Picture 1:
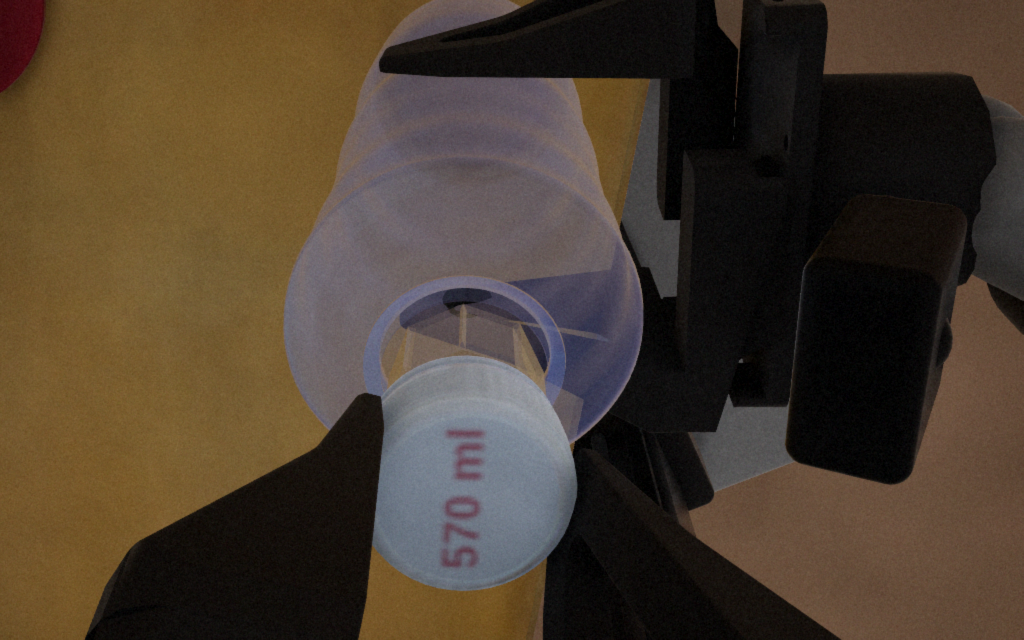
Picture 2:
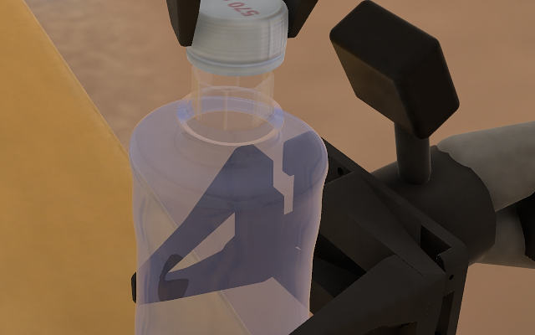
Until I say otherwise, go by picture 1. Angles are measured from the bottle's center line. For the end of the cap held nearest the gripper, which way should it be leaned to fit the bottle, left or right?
left
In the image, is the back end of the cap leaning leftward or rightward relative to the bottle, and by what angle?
Rightward, 3°
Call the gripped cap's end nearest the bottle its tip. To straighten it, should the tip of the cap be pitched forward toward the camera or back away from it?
The tip should be pitched forward toward the camera.
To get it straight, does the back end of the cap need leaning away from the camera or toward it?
Away from the camera
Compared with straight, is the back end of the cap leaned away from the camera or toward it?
Toward the camera
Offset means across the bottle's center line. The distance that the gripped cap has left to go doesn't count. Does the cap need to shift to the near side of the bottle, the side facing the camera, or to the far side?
near
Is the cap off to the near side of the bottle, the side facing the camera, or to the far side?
far
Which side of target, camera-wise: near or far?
Far.
